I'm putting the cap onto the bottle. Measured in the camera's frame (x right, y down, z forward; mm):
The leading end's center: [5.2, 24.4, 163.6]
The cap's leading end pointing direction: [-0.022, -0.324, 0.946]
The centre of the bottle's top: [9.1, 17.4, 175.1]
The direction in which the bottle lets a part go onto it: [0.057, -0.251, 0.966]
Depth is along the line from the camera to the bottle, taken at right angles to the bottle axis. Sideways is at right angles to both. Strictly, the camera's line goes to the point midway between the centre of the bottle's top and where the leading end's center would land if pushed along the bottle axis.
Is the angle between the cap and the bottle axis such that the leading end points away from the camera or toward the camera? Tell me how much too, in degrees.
Toward, 4°

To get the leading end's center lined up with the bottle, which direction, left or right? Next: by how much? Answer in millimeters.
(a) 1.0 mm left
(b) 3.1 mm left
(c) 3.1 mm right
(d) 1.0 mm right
c

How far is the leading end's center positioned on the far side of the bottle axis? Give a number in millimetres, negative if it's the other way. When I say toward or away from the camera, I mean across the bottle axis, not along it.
4.0

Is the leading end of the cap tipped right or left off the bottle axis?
Left
